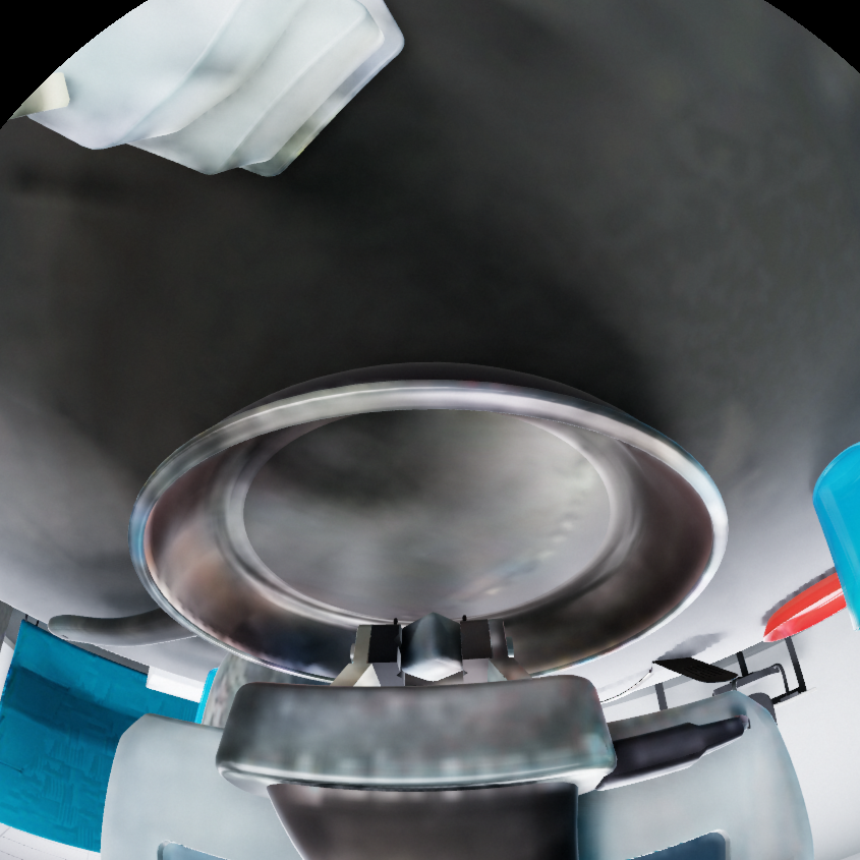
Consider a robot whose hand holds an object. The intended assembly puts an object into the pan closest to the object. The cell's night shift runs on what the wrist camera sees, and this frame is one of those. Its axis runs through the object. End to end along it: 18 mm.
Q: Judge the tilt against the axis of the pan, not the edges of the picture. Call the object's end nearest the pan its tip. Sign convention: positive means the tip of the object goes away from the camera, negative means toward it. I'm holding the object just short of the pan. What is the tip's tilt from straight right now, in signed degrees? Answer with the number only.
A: 9
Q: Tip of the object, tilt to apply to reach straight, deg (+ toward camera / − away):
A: 9°
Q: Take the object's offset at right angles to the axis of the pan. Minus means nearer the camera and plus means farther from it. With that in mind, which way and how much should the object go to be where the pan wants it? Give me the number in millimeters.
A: +19 mm
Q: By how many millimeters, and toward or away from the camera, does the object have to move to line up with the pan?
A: 19 mm away from the camera.
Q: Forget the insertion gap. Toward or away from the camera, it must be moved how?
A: Away from the camera
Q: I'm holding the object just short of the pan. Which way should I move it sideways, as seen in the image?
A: Left.
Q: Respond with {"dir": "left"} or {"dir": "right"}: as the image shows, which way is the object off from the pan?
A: {"dir": "right"}
